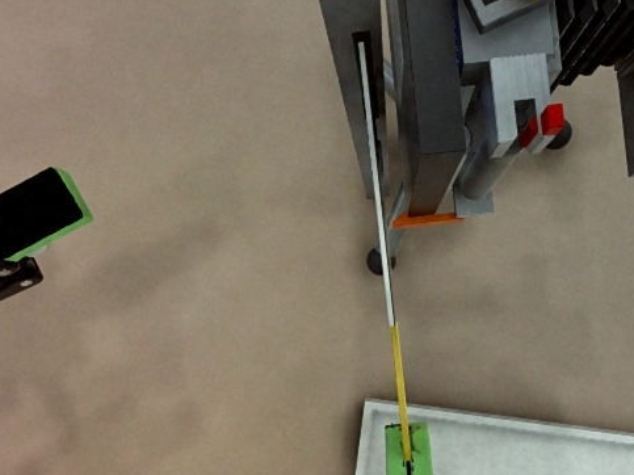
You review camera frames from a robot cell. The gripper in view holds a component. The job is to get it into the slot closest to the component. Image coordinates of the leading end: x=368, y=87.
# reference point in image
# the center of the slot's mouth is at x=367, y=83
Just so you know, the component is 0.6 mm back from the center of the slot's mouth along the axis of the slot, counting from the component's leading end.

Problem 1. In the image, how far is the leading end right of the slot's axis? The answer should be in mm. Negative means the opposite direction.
0
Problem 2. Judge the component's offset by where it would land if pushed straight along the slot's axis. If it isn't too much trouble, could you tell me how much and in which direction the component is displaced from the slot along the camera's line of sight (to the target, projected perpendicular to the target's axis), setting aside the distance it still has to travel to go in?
2 mm away from the camera
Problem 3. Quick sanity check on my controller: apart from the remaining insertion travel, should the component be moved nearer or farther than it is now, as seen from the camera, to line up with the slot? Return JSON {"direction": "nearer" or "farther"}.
{"direction": "nearer"}
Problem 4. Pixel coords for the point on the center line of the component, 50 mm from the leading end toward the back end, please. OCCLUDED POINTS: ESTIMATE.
x=382, y=221
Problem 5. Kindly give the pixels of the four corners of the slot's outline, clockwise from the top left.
x=351, y=32, x=371, y=30, x=379, y=118, x=365, y=120
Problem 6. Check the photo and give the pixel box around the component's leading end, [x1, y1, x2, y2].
[358, 41, 375, 120]
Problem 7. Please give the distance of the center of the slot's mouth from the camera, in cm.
17.5 cm
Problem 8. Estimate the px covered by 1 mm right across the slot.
2.7
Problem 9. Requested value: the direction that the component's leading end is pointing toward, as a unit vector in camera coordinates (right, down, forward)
[-0.11, -0.99, 0.02]
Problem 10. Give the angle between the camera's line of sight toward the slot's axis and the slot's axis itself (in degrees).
60.6°
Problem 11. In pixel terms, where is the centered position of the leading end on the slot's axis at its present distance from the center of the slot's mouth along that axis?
x=368, y=84
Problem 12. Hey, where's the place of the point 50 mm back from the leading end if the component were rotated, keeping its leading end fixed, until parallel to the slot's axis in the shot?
x=382, y=221
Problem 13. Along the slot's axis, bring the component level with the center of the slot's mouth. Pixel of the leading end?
x=368, y=85
